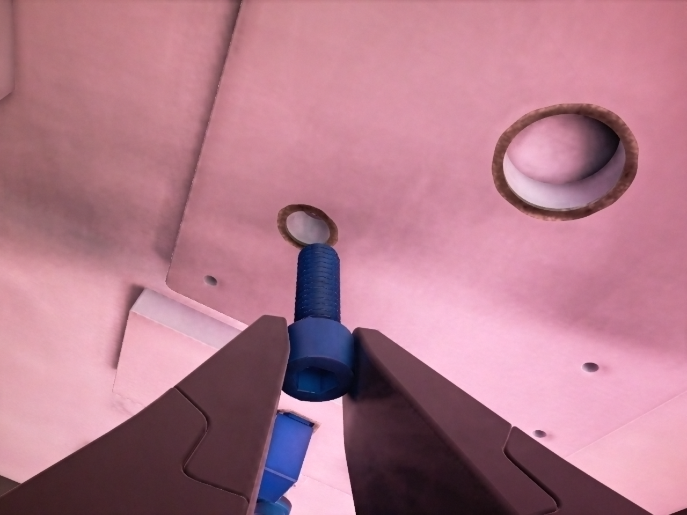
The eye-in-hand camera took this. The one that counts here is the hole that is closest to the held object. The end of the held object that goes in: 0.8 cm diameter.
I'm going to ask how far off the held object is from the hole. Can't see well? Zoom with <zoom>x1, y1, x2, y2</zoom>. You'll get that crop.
<zoom>160, 130, 430, 400</zoom>
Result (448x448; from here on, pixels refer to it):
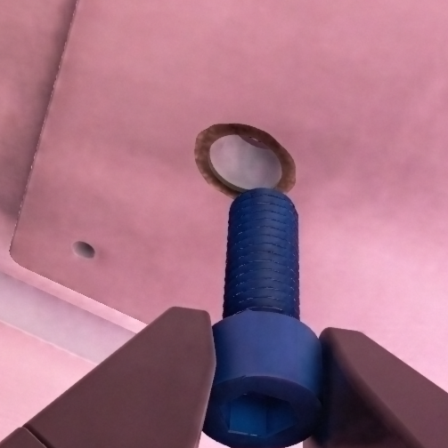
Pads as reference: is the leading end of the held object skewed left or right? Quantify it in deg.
0.2 deg left
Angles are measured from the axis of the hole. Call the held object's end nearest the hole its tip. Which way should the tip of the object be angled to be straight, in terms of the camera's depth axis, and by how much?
Toward the camera, 5.3°
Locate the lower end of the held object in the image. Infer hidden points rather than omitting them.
[263, 213]
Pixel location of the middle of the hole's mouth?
[244, 165]
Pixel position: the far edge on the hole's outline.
[234, 190]
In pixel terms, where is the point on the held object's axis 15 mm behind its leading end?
[261, 312]
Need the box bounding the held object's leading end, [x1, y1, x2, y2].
[228, 187, 298, 238]
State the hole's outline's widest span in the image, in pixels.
77
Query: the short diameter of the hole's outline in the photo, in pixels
55
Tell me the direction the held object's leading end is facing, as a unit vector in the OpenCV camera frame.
[-0.02, -0.69, 0.73]
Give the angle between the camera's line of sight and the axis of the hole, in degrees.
44.3
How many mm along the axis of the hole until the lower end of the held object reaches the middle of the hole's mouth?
7.4 mm
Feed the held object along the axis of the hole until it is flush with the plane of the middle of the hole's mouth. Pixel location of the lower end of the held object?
[279, 172]
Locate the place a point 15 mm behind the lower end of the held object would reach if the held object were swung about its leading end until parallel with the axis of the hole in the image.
[225, 310]
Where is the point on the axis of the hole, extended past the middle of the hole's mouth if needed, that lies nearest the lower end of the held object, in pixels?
[226, 205]
